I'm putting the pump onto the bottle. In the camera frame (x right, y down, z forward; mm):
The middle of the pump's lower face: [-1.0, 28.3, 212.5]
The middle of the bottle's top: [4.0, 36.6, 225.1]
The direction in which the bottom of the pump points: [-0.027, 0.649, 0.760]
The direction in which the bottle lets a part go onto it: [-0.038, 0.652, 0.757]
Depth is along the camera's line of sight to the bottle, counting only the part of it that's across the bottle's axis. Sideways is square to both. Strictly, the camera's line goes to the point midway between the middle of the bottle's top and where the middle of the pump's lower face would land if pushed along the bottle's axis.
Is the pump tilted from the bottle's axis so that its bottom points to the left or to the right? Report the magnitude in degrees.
1° right
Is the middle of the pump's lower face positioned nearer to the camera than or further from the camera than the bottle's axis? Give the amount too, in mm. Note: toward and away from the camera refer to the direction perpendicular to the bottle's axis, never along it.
2.4 mm nearer
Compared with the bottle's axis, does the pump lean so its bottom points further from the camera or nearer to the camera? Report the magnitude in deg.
0°
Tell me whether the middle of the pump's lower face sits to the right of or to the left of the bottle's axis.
Left
